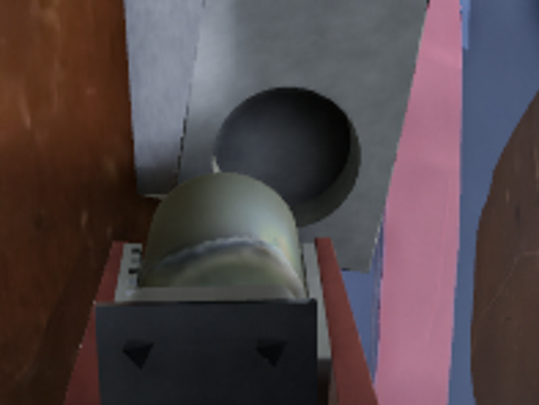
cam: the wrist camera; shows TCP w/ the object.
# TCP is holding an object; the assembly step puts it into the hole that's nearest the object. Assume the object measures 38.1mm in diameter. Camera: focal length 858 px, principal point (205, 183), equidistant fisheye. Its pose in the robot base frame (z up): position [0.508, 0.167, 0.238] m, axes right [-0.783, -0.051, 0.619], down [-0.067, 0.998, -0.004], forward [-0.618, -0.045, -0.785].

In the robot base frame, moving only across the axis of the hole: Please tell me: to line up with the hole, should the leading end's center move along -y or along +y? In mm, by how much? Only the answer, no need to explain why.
18.5 mm -y
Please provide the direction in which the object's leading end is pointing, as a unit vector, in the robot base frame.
[-0.56, -0.42, -0.71]
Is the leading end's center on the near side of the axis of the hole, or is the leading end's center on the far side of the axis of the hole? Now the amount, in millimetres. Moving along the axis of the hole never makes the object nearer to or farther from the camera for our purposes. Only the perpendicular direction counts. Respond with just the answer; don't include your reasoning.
16.6 mm to the far side
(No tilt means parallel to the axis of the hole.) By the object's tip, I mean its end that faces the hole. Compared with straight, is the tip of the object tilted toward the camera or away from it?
The tip is tilted 3° toward the camera.
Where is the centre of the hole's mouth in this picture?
(286, 159)
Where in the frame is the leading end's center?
(223, 238)
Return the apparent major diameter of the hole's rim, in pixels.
149
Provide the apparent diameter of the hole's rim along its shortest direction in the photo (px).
141
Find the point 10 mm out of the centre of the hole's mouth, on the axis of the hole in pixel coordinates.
(290, 171)
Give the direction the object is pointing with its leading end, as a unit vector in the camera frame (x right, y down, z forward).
[0.02, -0.38, 0.92]
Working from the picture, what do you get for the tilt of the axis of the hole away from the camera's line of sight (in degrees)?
18
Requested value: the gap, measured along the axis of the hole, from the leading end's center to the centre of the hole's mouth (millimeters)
7.5
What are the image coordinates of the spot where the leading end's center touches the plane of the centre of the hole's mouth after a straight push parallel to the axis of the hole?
(222, 227)
